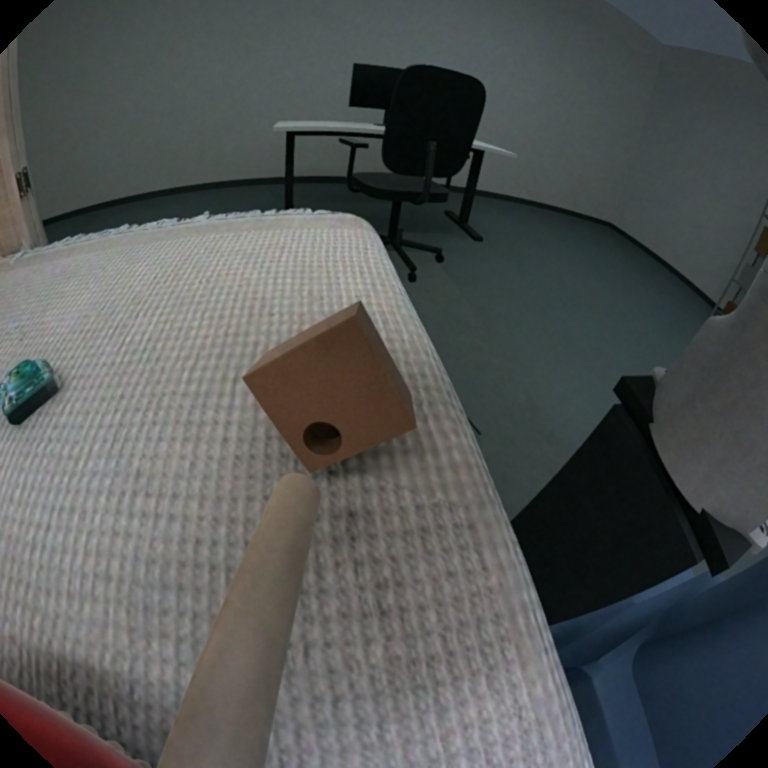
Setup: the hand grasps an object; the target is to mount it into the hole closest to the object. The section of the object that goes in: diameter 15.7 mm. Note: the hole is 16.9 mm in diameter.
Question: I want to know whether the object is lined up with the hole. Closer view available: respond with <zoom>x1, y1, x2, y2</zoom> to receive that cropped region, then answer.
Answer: <zoom>170, 350, 480, 660</zoom>
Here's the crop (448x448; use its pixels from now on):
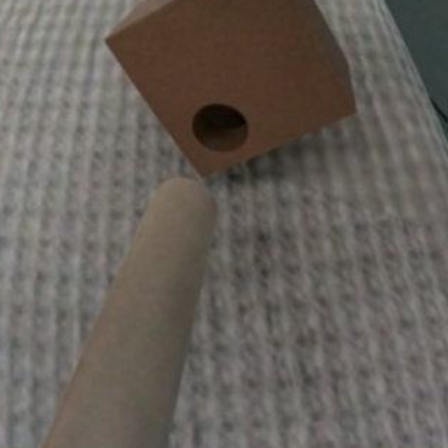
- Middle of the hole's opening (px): [220, 128]
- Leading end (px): [187, 201]
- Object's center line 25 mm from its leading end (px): [164, 268]
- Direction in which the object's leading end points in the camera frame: [-0.03, -0.25, 0.97]
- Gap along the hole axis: 35 mm
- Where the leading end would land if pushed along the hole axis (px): [210, 124]
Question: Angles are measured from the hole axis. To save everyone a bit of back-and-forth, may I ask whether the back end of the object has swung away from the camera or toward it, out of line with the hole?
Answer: Toward
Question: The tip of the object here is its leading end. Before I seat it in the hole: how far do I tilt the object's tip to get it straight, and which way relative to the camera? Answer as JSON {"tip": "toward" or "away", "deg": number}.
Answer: {"tip": "toward", "deg": 9}
